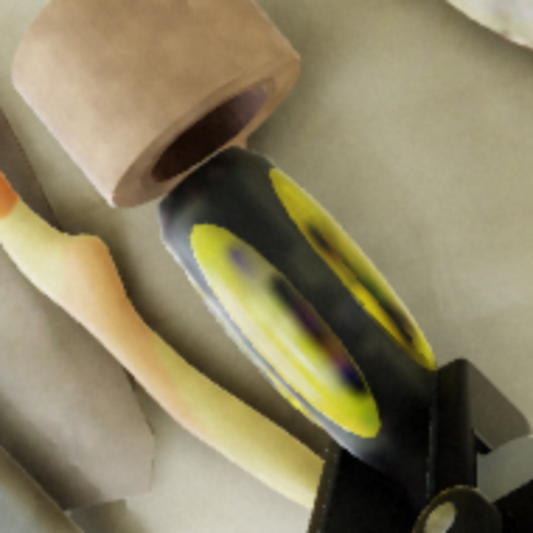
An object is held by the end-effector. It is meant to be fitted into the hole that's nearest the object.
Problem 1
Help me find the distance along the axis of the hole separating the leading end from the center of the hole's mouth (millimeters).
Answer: 2.7 mm
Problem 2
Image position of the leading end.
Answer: (193, 172)
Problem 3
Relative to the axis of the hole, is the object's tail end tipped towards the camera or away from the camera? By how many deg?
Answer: away, 4 deg
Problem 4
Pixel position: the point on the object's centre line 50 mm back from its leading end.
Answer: (372, 382)
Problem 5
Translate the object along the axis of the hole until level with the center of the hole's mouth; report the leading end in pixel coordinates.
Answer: (184, 161)
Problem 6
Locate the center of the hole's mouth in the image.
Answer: (210, 135)
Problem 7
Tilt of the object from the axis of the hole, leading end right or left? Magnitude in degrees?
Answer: left, 1 deg
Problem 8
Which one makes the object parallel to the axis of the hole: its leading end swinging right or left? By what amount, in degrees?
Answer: right, 1 deg
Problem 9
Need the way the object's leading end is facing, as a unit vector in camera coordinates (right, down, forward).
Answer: [-0.64, -0.76, -0.08]
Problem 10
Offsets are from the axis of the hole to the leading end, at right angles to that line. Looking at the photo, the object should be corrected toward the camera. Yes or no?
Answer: Yes
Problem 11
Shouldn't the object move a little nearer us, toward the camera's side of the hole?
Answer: Yes
